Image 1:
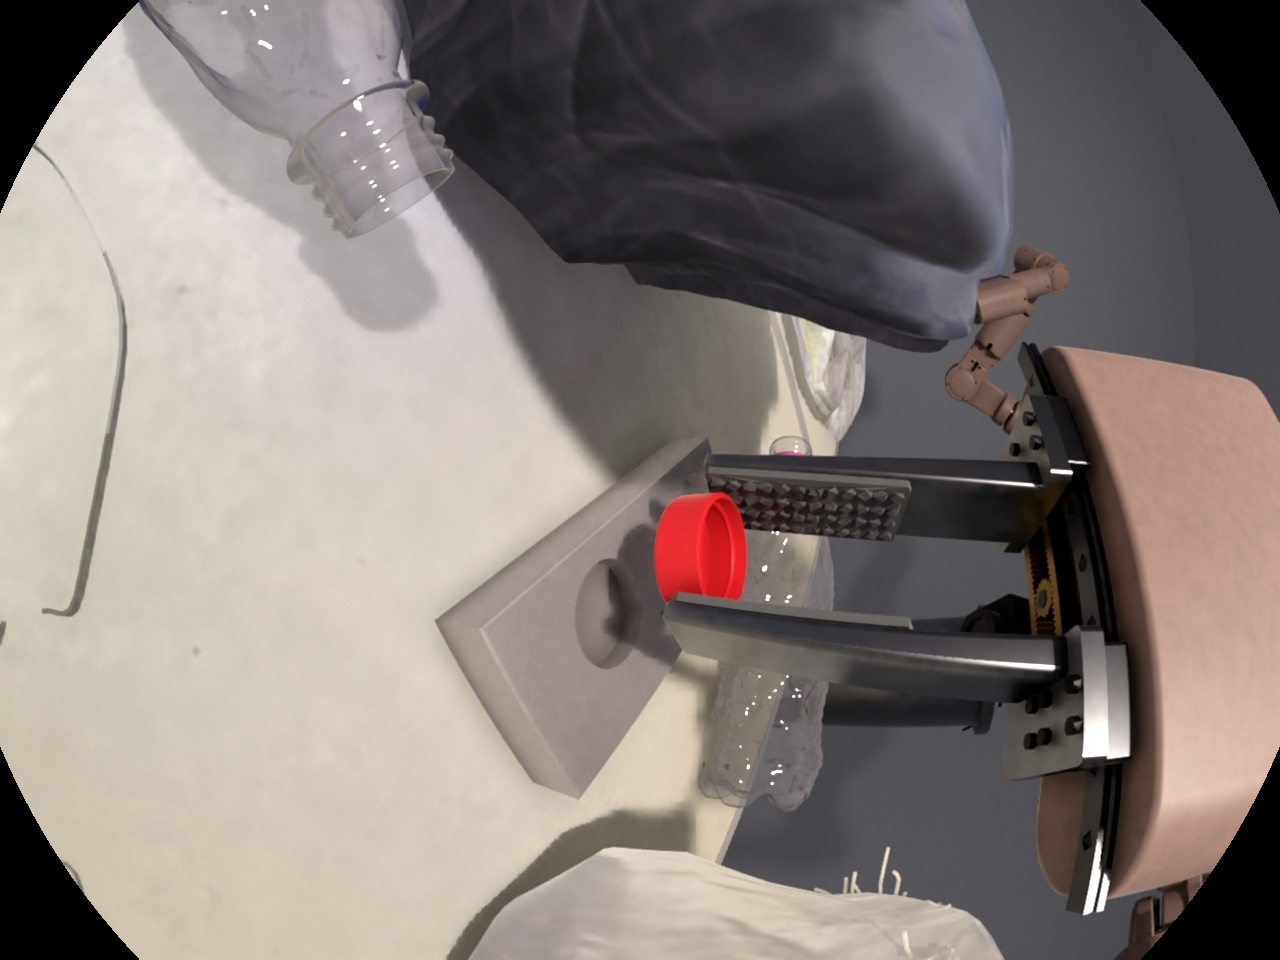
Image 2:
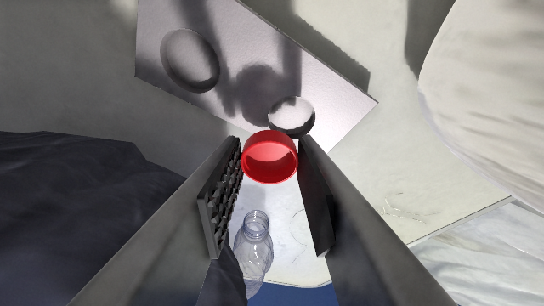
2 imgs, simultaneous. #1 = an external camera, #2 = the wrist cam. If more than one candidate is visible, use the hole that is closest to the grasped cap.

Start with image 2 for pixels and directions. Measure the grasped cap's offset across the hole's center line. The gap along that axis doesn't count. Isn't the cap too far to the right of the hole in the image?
No
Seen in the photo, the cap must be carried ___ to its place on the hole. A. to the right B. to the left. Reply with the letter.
A
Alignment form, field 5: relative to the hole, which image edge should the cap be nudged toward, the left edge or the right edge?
Right edge
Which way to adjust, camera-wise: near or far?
Near.
